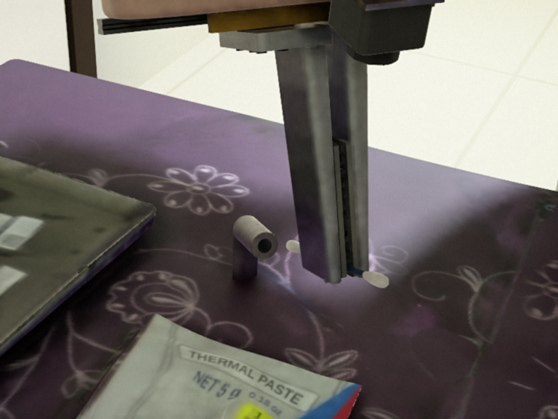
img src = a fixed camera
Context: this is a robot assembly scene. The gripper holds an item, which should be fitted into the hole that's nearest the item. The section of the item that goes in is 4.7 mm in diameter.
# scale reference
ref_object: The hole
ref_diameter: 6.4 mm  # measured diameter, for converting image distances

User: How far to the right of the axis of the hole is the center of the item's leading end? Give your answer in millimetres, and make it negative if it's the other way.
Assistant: 4

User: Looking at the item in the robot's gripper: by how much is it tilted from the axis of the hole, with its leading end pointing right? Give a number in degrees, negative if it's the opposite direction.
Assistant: -3.4

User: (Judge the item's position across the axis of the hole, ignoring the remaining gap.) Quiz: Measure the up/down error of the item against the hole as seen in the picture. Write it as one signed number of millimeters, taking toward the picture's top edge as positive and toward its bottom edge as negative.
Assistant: +6 mm

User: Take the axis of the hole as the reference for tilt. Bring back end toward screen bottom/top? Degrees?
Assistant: Toward screen bottom, 8.4°

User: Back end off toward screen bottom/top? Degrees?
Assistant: Toward screen top, 8.4°

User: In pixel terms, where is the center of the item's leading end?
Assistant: (288, 244)

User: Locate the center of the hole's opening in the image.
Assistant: (264, 245)

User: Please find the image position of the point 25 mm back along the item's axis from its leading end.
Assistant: (314, 254)

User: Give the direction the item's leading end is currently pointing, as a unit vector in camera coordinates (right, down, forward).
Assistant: [-0.40, -0.13, 0.91]

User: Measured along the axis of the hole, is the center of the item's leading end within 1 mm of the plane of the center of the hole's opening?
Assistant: No

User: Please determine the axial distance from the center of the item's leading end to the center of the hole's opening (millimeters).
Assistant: 17

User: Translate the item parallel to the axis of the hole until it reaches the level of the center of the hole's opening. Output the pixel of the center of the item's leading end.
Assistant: (274, 232)

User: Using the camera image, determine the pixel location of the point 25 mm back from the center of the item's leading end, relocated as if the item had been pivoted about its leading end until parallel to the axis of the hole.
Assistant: (311, 264)
